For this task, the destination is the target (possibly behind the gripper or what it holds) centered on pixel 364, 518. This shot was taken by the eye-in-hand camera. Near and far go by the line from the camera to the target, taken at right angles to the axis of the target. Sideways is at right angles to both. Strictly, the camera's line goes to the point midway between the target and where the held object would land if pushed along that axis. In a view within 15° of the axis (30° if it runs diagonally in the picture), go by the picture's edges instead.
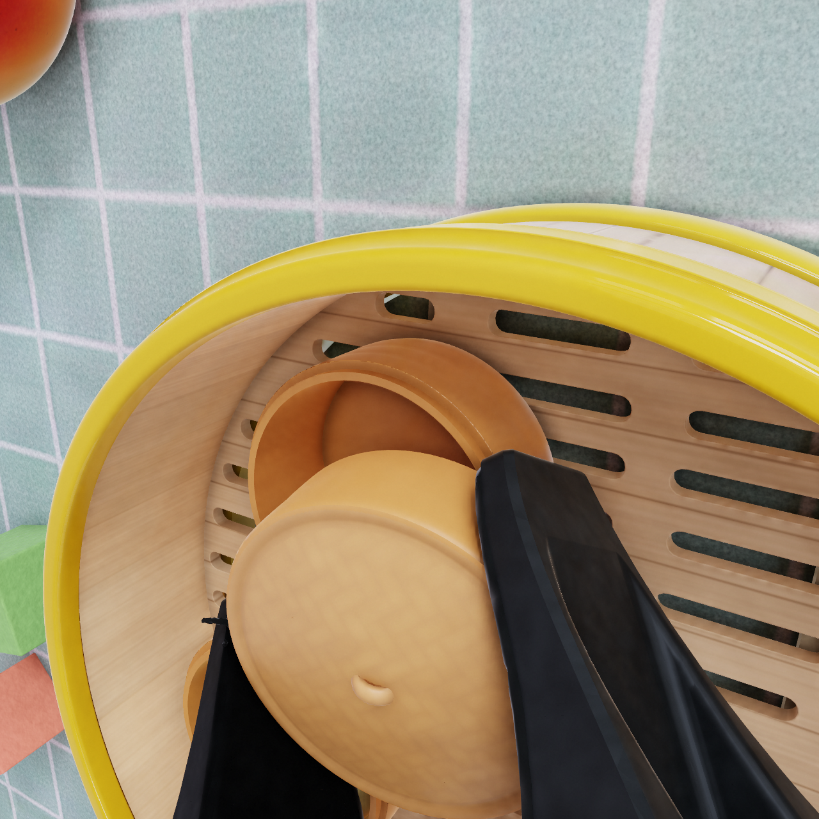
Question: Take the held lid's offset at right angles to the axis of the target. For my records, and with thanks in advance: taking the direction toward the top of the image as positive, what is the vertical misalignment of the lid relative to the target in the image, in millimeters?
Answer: -20 mm

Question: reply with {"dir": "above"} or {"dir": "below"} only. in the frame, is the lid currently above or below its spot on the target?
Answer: {"dir": "below"}

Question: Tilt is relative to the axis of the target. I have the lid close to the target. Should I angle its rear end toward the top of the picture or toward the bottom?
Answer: Top

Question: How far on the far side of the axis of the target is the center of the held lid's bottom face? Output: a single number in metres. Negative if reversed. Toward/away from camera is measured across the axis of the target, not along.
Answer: -0.005

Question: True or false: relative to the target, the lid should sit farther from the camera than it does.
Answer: True
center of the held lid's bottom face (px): (427, 605)
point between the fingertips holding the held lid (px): (379, 545)
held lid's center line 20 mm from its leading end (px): (376, 682)
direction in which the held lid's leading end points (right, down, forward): [0.42, -0.39, 0.82]
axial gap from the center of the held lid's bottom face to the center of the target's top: 0.008 m
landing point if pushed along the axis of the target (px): (447, 584)
